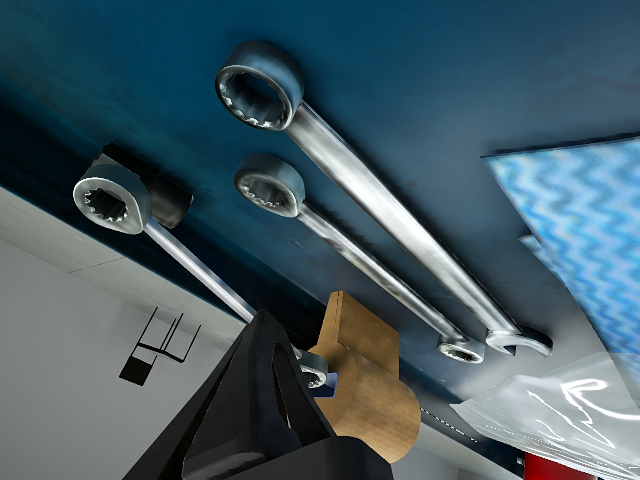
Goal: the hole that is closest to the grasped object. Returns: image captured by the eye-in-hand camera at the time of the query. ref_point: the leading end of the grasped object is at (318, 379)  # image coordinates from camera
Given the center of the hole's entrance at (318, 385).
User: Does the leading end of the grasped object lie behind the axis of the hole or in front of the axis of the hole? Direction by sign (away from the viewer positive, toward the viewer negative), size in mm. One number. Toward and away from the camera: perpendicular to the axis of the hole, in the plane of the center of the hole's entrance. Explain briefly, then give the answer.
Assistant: Leading end at (318, 379), hole at (318, 385)
Gap along the axis ≈ 2.3 mm
Pushed straight in, it lands at (321, 381)
Its miss has a component of 1.0 px toward the viewer
Scale that way ≈ 1.56 px/mm
Offset = 1.0 / 1.56 = 0.6 mm
Final answer: -0.6
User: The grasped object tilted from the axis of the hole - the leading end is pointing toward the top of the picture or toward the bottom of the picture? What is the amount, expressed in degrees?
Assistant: 9° down
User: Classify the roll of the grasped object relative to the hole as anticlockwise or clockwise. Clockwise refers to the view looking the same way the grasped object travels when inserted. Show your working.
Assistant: Across its leading end, its midline runs from (309, 382) to (327, 377)
Matched to the hole, that would run from (310, 379) to (327, 379)
So it's rolled about 14° anticlockwise
Final answer: Anticlockwise
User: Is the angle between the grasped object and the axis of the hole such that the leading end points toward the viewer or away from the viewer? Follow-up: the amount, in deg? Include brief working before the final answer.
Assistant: If it were straight, the grasped object would be seen about 46° from end-on
It's seen about 44° from end-on
Its tail end leans 46 - 44 = 2° toward the viewer, so its leading end points away from the viewer
Final answer: 2° away
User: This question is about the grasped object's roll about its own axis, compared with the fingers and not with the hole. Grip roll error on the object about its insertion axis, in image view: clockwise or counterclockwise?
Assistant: clockwise
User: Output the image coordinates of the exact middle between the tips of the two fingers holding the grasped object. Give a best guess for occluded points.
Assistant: (264, 324)
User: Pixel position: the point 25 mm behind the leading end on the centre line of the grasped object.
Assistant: (286, 351)
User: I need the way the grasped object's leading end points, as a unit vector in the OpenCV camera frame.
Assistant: [0.54, 0.65, 0.54]
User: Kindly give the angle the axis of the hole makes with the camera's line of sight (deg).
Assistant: 45
